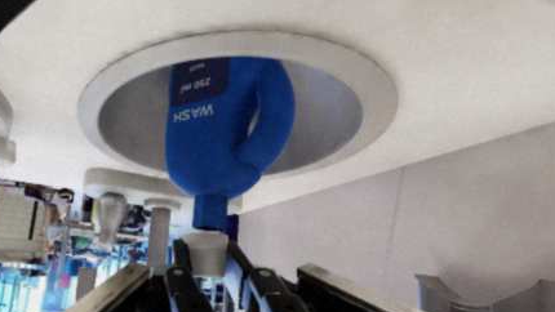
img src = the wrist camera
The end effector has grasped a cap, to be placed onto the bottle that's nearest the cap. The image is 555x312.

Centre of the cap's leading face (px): (204, 235)
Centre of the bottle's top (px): (208, 228)
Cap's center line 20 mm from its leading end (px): (205, 271)
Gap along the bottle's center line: 4 mm
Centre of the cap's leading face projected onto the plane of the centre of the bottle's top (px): (205, 228)
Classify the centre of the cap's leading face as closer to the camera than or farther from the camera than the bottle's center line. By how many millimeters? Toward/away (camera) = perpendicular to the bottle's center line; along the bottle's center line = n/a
Unclear from this view: somewhere between 19 mm closer and 2 mm farther. A closer look or another angle would help.
